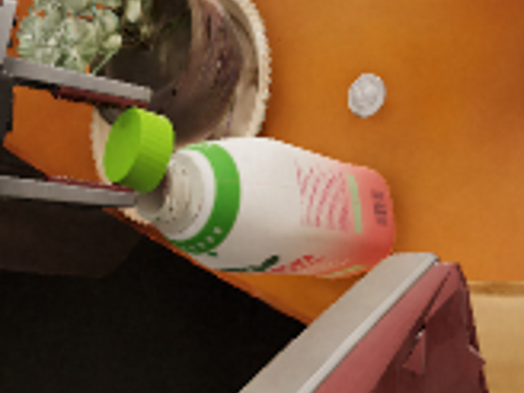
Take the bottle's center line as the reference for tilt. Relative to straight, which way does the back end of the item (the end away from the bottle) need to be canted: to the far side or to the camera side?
Camera side
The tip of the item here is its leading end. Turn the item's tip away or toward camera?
away
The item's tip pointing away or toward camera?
toward
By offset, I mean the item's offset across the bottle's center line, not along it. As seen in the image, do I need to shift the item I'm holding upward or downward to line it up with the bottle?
downward
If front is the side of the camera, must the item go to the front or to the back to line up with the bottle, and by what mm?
To the back, 3.9 mm.
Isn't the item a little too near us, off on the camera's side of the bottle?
Yes
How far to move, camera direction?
3.9 mm away from the camera.
